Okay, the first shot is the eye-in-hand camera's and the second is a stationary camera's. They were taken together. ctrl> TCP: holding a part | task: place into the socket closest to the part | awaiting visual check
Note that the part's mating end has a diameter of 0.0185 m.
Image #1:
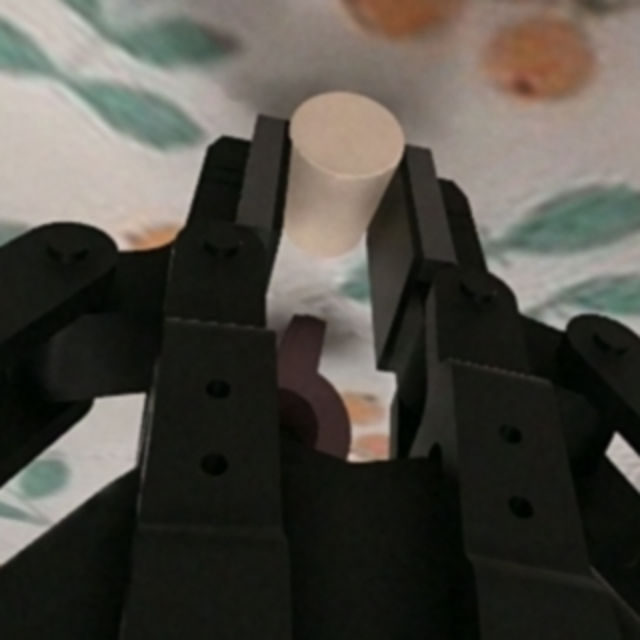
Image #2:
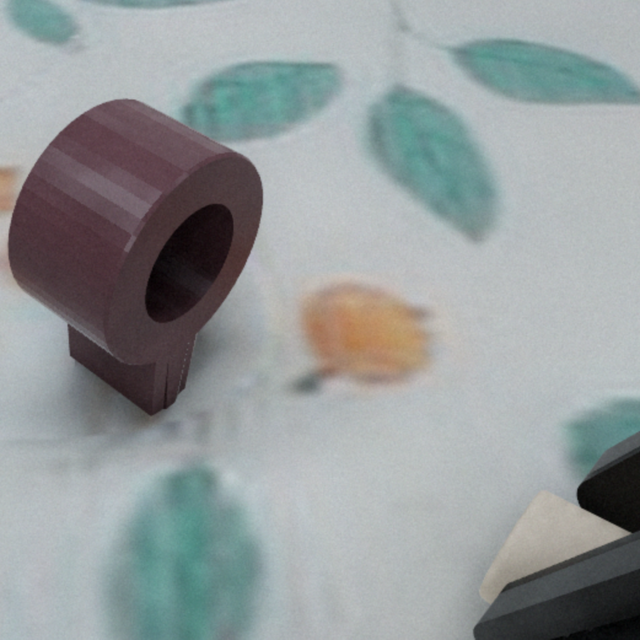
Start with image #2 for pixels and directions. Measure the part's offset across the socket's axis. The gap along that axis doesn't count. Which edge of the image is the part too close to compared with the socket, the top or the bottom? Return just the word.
bottom
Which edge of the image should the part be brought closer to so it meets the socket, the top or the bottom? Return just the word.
top
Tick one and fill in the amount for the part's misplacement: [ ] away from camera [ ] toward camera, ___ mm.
Away from camera, 11 mm
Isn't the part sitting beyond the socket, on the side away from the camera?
Yes
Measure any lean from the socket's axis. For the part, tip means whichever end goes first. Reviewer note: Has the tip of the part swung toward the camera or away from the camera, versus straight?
The tip has swung 2.4° away from the camera.
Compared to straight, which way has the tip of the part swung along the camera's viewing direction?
Away from the camera
